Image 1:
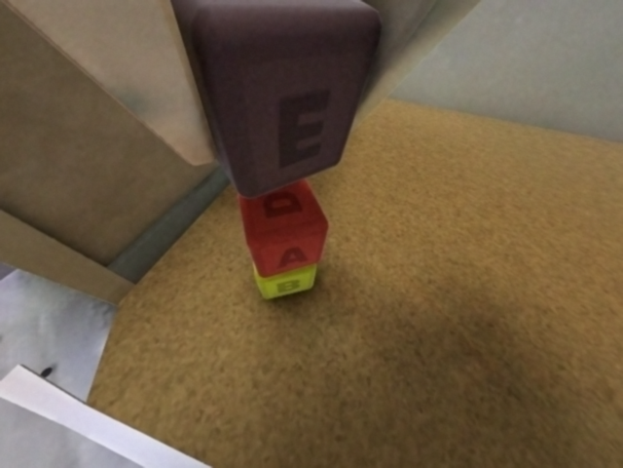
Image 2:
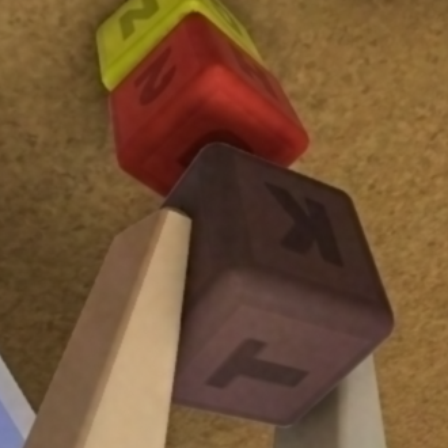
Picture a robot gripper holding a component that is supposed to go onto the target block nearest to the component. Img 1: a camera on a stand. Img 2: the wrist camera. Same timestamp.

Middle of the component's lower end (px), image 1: [271, 150]
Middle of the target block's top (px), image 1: [280, 203]
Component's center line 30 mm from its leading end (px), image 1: [263, 15]
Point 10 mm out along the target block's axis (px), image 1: [279, 184]
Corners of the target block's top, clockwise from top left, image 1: [237, 185], [304, 175], [329, 223], [248, 242]
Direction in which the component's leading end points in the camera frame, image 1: [-0.13, 0.48, 0.86]
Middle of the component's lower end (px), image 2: [238, 218]
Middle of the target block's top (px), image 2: [218, 158]
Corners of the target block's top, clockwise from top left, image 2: [117, 168], [219, 69], [313, 148], [217, 234]
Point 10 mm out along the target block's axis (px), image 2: [227, 183]
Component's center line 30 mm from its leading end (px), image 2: [261, 345]
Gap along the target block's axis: 23.9 mm
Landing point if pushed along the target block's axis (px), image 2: [215, 153]
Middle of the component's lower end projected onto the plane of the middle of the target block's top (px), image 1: [277, 203]
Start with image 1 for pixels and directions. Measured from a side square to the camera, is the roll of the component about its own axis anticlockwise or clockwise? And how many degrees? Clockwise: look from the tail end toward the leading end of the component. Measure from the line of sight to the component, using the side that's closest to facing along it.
Anticlockwise, 26°
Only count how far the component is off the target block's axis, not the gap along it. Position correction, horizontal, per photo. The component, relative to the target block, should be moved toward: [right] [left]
Right
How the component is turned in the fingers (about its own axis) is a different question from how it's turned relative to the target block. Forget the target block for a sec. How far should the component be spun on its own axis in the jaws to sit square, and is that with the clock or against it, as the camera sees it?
6 degrees with the clock
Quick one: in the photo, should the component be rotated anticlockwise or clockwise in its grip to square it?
It should be rotated clockwise in its grip.
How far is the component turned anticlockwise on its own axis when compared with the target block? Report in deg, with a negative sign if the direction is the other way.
15
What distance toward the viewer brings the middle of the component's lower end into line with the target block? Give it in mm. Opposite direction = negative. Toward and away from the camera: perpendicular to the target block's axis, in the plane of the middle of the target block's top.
0.3
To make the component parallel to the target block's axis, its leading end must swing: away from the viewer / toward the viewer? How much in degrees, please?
Toward, 7°
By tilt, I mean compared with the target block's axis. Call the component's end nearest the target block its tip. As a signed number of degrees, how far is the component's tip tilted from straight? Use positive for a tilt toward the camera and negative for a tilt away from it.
-7°
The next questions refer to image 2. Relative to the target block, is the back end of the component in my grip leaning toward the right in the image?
No
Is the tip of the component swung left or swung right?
It's swung right.
